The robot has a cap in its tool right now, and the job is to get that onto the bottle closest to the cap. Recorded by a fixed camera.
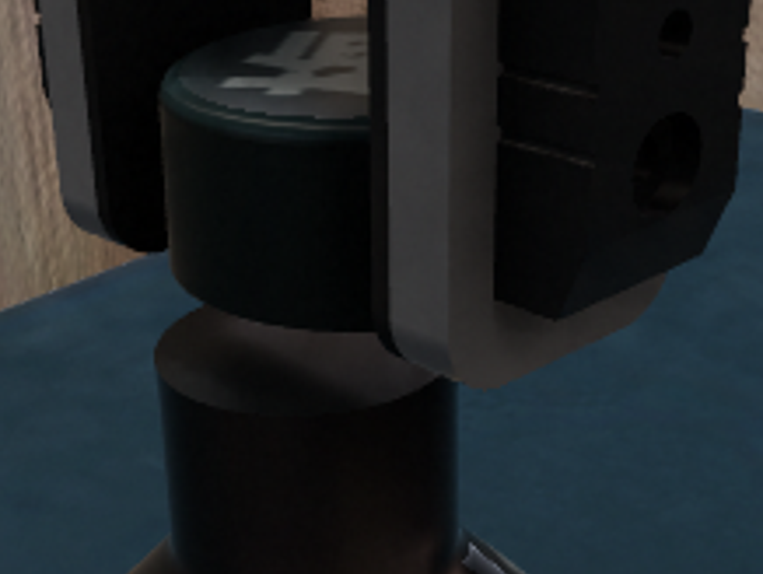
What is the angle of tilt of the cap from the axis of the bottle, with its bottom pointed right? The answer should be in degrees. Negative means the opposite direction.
-1
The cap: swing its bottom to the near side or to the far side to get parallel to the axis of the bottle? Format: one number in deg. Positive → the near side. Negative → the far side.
-1
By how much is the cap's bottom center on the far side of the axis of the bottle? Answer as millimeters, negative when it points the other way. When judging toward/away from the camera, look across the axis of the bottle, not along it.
-2.4
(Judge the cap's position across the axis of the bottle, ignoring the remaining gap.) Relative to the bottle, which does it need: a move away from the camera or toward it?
away
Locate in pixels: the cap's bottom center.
(365, 253)
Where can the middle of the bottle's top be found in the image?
(303, 345)
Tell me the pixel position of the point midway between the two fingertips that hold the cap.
(340, 185)
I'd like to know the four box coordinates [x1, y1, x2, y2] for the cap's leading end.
[170, 187, 570, 334]
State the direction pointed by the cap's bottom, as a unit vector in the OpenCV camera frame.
[0.09, 0.90, 0.42]
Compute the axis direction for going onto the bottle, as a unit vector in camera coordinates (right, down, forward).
[0.12, 0.90, 0.43]
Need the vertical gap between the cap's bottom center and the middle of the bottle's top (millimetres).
8.6 mm
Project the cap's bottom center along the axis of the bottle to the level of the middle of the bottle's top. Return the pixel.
(369, 355)
